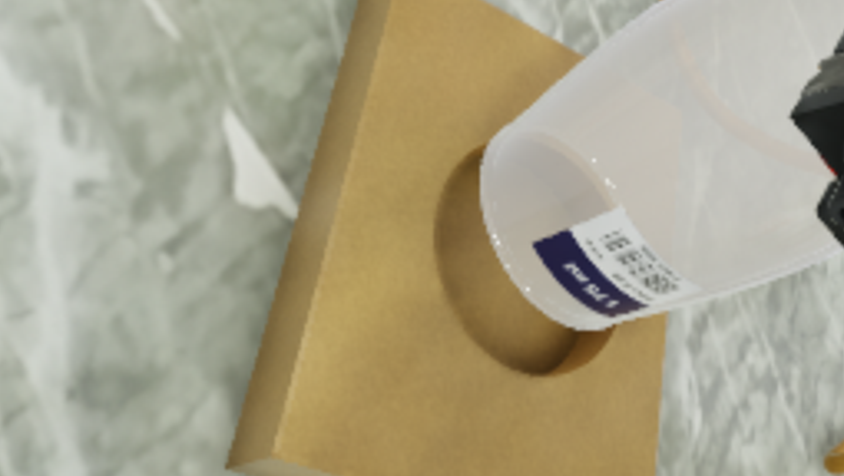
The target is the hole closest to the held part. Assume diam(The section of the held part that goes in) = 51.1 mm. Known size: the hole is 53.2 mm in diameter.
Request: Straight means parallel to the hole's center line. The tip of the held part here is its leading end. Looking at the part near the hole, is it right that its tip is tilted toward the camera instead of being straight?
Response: Yes

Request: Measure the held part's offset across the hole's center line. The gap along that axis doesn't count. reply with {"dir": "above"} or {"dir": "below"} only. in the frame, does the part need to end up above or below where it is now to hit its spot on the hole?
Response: {"dir": "below"}

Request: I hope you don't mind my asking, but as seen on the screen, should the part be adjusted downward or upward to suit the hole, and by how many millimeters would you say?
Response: Downward, 4 mm

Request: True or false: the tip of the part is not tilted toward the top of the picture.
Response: True

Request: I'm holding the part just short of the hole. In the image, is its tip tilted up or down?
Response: Down

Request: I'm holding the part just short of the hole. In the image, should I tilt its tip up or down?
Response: Up

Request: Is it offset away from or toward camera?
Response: Away
